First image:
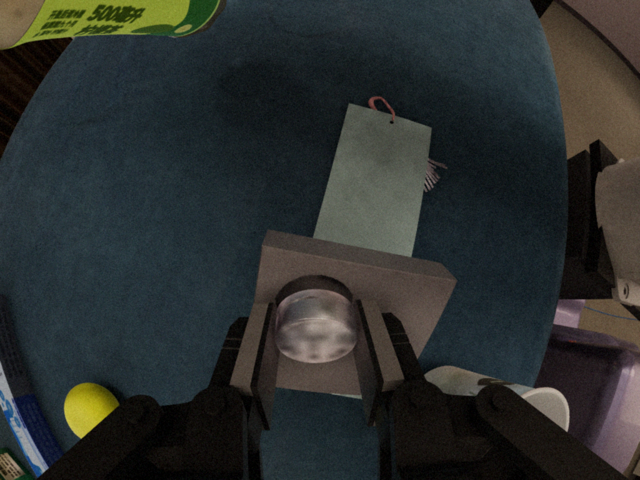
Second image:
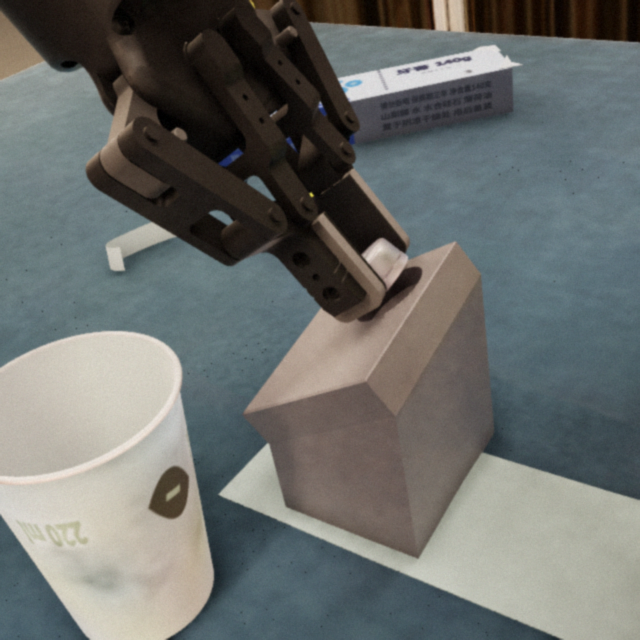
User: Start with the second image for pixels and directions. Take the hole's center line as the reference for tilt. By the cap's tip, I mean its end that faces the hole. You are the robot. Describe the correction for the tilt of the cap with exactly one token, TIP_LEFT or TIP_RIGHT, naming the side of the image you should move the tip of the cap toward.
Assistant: TIP_LEFT
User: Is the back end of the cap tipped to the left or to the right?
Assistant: left
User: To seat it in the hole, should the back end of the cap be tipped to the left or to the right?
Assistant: right
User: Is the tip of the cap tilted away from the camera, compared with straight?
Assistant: No
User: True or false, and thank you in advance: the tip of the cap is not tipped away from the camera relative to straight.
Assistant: True
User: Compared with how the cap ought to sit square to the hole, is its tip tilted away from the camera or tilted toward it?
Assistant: Toward it
